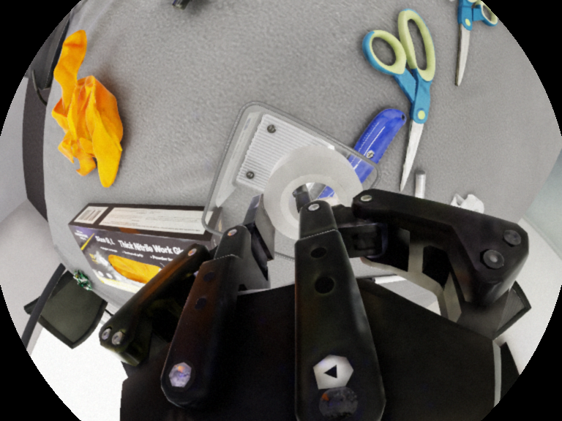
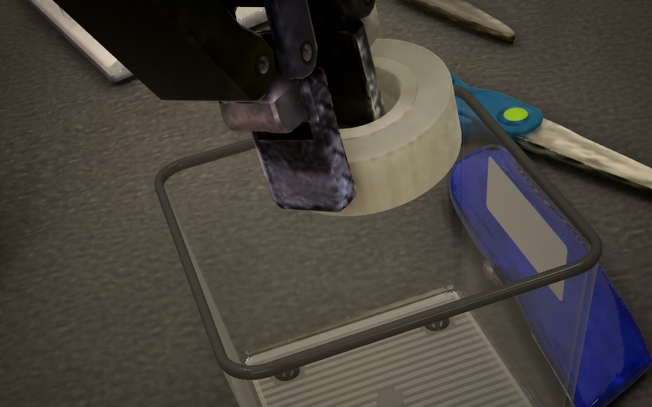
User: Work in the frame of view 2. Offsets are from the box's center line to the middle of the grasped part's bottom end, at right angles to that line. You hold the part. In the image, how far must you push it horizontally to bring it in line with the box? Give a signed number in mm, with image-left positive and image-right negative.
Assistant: +4.2 mm
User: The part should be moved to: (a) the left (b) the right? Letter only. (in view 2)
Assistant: a
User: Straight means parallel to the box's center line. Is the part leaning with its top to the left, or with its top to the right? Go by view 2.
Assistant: Top to the left
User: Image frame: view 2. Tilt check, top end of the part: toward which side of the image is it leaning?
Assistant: Left
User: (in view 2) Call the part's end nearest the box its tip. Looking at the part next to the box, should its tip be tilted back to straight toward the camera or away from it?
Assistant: Its tip should be tilted back toward the camera.
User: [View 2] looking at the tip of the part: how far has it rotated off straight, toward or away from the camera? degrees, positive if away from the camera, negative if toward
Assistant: +5.9°
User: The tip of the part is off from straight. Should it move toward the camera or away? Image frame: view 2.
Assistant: toward
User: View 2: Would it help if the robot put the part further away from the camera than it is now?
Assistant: No
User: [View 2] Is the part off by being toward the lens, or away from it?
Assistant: Away from the lens, 18.8 mm.
